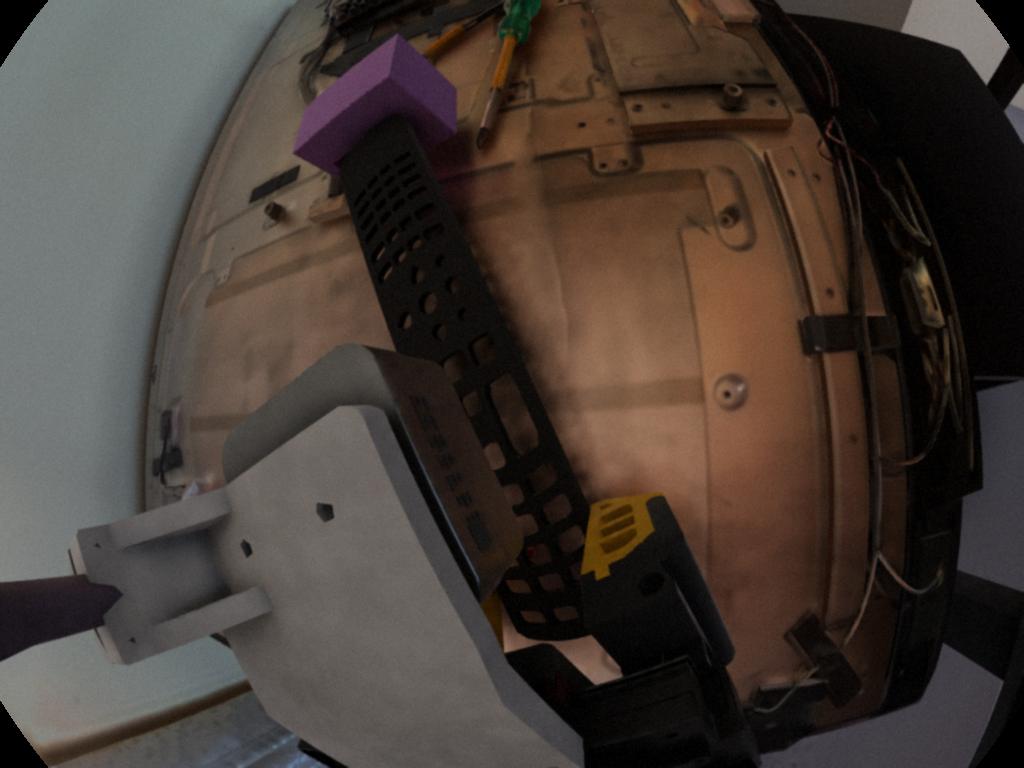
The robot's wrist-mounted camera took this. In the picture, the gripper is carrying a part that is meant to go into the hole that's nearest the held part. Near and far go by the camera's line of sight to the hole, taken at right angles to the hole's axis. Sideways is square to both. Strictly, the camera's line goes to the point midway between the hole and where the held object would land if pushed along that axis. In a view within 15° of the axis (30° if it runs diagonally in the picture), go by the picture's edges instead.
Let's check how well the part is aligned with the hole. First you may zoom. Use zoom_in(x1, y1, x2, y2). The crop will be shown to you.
zoom_in(110, 0, 550, 440)
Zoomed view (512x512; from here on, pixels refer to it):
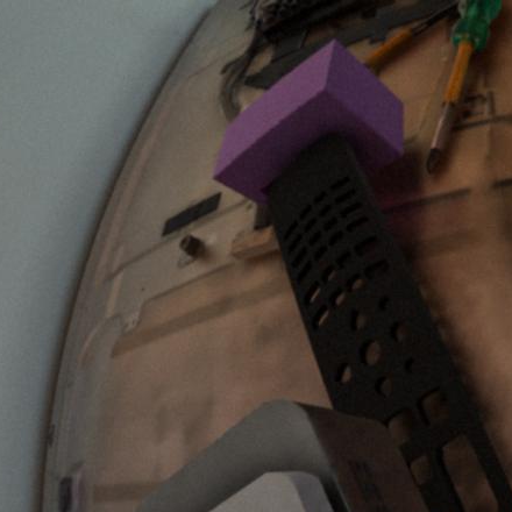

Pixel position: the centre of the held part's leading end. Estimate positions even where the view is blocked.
[300, 160]

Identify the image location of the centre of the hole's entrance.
[297, 170]

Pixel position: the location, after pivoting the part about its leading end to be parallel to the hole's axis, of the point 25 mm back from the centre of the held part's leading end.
[294, 197]

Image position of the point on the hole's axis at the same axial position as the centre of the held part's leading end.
[296, 175]

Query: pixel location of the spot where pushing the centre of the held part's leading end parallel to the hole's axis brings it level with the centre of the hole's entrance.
[301, 155]

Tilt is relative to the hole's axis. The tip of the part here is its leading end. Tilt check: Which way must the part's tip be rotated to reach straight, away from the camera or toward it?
The tip must be rotated 8° toward the camera.

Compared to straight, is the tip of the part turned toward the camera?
No

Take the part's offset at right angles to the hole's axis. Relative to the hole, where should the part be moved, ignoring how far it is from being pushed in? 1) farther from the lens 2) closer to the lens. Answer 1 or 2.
1

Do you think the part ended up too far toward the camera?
Yes

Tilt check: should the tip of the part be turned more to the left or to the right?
right

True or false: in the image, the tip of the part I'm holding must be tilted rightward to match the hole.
True

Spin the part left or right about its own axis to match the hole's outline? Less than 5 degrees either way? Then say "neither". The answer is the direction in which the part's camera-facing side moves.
neither
